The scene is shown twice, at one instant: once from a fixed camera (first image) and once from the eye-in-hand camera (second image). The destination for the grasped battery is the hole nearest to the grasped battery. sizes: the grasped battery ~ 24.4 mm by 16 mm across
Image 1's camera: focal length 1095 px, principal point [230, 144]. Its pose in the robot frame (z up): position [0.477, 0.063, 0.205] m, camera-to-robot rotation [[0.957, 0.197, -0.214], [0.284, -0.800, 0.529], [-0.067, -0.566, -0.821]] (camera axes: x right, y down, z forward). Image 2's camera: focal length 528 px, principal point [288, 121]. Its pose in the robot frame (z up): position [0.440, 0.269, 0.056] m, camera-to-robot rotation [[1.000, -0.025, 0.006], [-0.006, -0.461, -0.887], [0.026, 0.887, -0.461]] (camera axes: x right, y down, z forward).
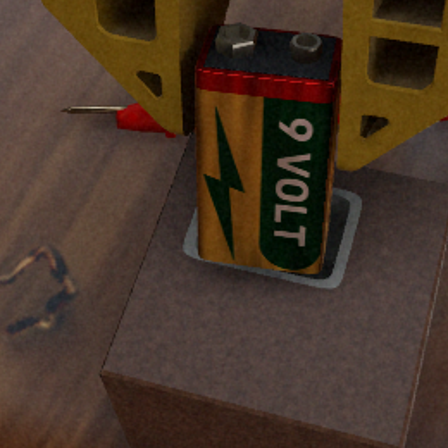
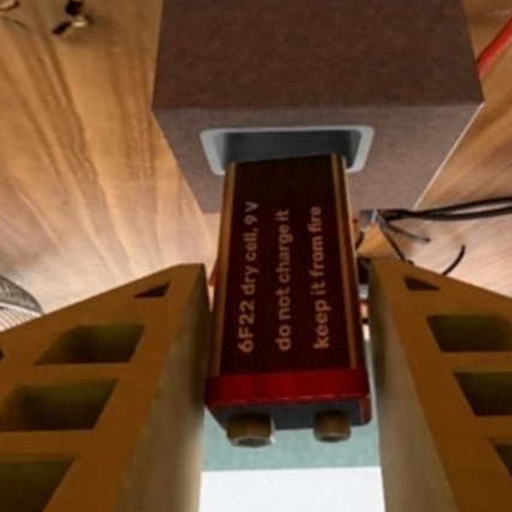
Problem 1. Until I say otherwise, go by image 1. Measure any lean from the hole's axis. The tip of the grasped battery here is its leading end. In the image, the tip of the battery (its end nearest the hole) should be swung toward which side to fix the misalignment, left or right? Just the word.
right

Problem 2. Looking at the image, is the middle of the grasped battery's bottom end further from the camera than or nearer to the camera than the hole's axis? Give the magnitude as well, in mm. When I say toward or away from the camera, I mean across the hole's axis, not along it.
6 mm nearer

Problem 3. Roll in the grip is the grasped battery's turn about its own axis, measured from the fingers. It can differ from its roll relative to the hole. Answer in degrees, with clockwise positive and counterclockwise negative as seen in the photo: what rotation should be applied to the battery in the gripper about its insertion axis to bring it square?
+7°

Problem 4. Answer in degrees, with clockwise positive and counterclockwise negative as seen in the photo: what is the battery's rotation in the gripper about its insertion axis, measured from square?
-7°

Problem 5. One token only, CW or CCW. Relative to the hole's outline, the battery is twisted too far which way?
CCW

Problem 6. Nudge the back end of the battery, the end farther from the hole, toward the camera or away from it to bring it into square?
Toward the camera

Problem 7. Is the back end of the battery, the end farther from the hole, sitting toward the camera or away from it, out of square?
Away from it

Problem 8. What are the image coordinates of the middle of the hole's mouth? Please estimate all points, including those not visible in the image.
[273, 224]

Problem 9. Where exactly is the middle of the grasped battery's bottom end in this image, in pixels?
[264, 241]

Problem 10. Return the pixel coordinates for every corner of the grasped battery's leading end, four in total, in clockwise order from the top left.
[211, 207], [329, 222], [320, 278], [195, 262]

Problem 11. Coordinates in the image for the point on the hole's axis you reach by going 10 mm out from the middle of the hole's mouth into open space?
[271, 198]

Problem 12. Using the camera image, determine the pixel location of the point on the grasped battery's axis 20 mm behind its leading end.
[266, 164]

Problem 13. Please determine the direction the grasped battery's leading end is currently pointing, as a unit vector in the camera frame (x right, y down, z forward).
[-0.01, 0.78, 0.63]

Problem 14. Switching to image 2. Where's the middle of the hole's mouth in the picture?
[287, 152]

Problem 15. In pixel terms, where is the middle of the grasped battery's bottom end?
[287, 179]

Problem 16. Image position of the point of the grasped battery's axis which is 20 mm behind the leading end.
[289, 265]

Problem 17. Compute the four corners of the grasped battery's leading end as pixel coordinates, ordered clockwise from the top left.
[222, 160], [343, 148], [347, 196], [238, 205]

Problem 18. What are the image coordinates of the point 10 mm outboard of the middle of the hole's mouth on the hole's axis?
[288, 199]

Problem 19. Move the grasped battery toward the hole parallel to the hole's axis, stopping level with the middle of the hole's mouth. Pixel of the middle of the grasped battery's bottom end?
[287, 164]

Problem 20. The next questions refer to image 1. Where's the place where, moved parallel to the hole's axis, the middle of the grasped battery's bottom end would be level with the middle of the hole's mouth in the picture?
[264, 249]

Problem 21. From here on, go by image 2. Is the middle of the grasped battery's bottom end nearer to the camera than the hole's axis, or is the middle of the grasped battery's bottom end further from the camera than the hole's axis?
further

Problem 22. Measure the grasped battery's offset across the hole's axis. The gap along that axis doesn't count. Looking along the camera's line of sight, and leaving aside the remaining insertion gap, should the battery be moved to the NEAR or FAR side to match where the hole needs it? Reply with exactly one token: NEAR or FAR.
NEAR
